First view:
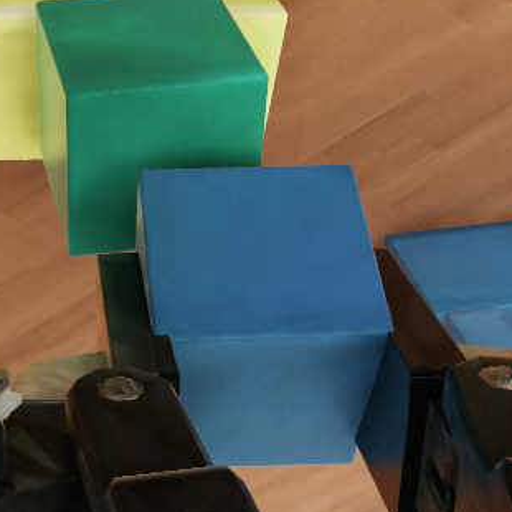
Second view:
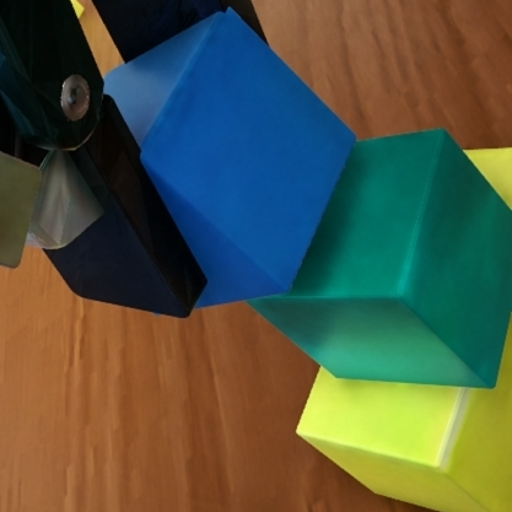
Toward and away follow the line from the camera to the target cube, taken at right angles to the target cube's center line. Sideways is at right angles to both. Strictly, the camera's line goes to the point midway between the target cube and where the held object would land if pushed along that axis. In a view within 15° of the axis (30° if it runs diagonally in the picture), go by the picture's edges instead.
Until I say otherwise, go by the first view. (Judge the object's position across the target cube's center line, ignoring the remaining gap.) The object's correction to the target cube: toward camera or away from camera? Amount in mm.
Toward camera, 9.2 mm.
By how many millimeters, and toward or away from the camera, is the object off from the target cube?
9.2 mm away from the camera.
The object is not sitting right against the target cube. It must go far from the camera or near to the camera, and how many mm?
Near to the camera, by 9.2 mm.
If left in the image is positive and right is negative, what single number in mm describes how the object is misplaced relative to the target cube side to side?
-5.1 mm
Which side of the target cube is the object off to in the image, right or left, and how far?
Right, 5.1 mm
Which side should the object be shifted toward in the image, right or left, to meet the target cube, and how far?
Left, 5.1 mm
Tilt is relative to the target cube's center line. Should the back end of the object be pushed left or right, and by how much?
Right, 12°
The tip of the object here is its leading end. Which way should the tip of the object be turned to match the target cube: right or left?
Left
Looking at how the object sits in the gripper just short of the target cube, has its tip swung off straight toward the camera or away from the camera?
Its tip has swung 7° toward the camera.
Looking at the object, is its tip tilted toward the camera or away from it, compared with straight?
toward
